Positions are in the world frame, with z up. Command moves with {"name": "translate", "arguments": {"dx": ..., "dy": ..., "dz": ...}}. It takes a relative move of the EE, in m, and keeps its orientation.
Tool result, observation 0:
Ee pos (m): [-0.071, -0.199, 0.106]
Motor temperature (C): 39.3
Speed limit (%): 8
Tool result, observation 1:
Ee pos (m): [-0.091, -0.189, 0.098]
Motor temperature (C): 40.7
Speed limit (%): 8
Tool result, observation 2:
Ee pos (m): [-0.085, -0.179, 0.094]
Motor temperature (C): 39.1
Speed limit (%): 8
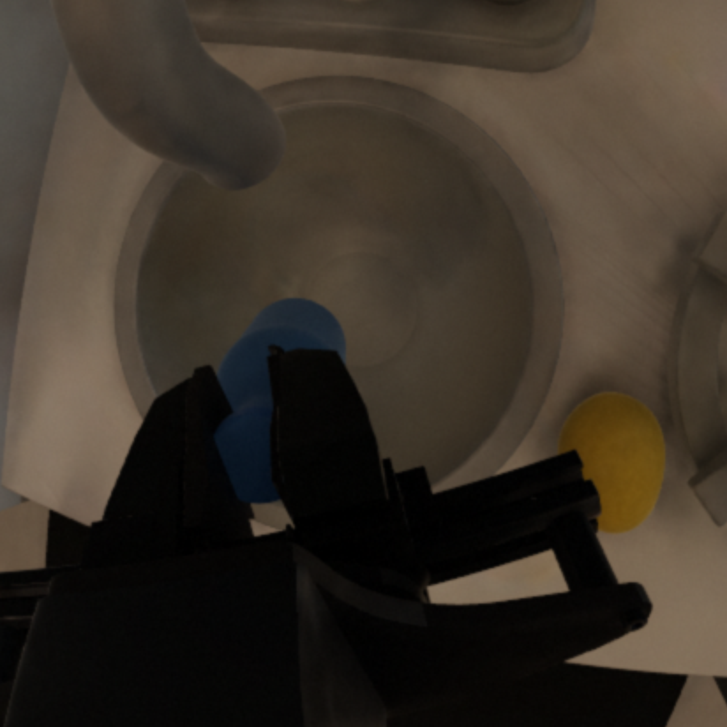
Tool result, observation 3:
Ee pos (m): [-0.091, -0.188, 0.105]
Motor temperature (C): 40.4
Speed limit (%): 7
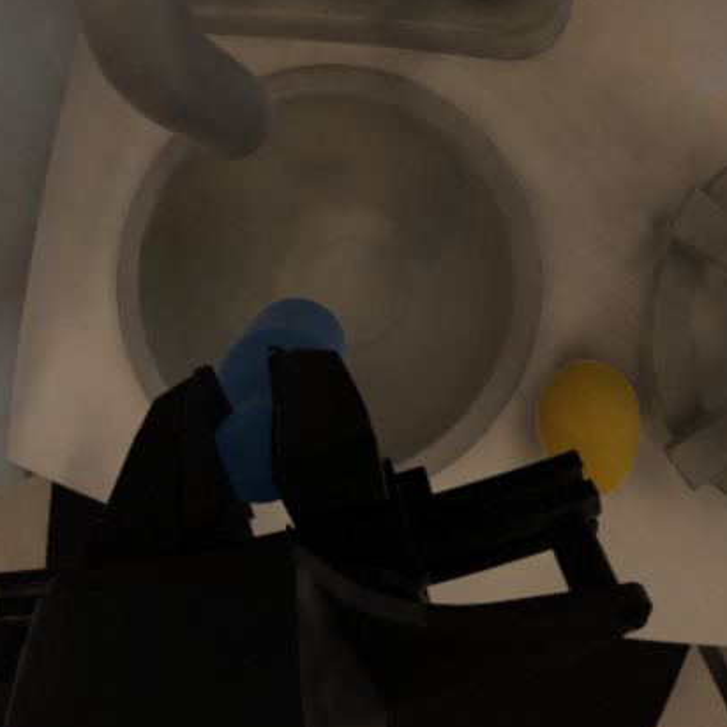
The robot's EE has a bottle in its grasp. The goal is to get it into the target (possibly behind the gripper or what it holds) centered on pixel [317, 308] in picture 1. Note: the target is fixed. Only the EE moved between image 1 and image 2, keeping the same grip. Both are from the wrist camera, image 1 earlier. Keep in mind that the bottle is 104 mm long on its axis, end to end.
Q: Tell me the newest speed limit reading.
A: 7%
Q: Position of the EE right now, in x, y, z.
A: [-0.091, -0.188, 0.105]
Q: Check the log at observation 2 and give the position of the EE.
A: [-0.085, -0.179, 0.094]
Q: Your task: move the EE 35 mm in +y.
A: {"name": "translate", "arguments": {"dx": 0.000, "dy": 0.035, "dz": 0.000}}
